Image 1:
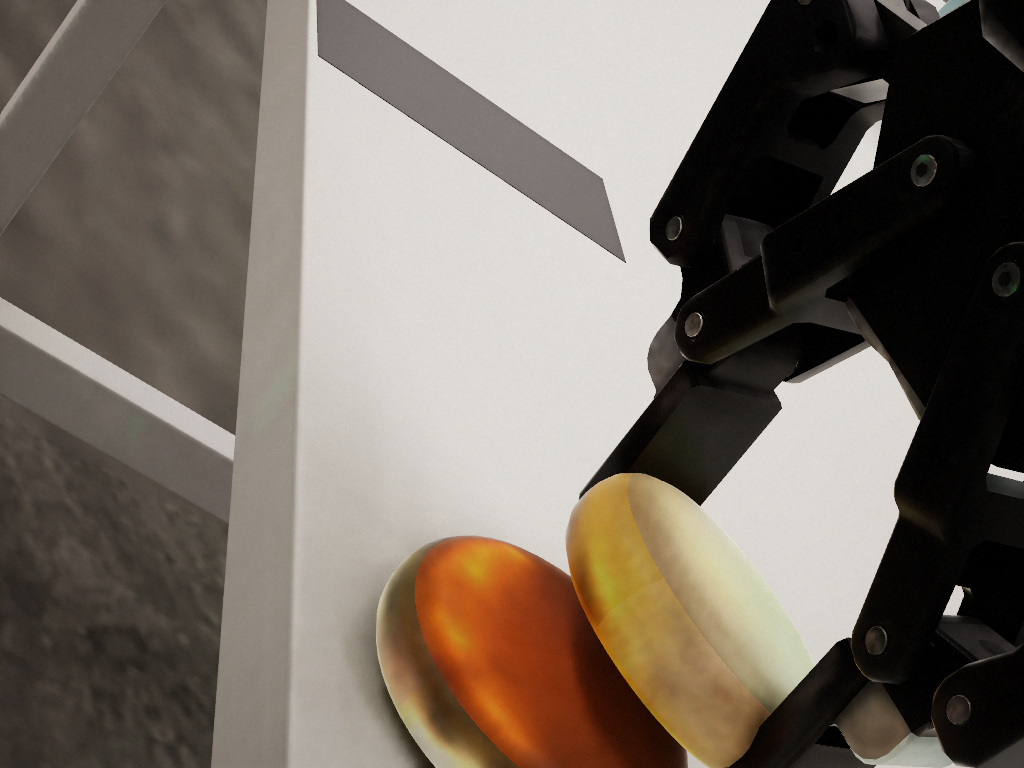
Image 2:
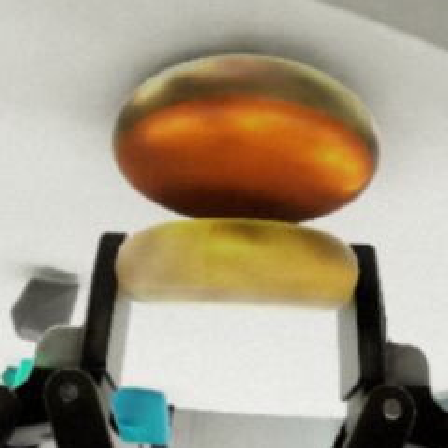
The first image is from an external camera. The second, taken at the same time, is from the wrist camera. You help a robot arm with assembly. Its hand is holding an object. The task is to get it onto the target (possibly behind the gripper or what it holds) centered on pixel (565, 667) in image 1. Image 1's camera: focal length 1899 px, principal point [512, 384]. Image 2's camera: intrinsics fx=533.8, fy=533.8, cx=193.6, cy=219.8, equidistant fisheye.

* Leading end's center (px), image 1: [656, 657]
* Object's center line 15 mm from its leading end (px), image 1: [723, 608]
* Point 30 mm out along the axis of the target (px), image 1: [680, 556]
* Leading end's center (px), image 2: [241, 237]
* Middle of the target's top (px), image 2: [242, 182]
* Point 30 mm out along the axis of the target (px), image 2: [237, 303]
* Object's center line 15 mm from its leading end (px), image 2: [238, 293]
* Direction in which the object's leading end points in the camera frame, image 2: [0.06, -0.98, 0.21]
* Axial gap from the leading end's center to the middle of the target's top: 7.1 mm
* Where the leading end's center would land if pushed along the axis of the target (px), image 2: [242, 212]
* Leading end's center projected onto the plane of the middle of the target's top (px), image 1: [630, 681]
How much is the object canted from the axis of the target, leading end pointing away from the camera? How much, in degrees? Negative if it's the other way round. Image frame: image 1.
-10
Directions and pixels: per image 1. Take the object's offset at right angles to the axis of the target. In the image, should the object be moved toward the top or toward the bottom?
Top
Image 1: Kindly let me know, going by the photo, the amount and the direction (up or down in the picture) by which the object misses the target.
Down, 9.6 mm
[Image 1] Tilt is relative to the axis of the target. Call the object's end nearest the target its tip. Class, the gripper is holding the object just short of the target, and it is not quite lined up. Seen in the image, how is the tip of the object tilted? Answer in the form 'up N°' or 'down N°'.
up 7°
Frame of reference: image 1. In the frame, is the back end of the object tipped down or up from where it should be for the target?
down
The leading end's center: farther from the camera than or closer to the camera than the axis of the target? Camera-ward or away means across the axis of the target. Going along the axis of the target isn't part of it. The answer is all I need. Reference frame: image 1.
Farther
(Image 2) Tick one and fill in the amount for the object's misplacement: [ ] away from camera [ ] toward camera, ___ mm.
Away from camera, 17.0 mm
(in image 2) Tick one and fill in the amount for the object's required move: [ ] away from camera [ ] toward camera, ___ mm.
Toward camera, 17.0 mm
